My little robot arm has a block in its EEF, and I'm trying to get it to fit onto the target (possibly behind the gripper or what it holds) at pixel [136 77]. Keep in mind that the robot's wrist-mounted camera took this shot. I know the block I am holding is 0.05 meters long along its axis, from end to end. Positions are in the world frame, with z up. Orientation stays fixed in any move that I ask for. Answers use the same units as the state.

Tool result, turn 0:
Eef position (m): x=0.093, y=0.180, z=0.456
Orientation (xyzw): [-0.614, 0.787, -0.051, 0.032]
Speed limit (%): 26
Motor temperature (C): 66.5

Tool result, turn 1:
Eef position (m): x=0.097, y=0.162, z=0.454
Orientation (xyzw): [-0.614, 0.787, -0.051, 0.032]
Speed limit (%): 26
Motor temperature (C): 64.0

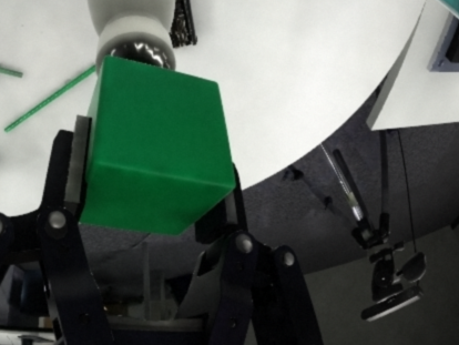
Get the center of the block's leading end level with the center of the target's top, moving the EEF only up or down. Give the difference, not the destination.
x=0.000, y=0.000, z=-0.025
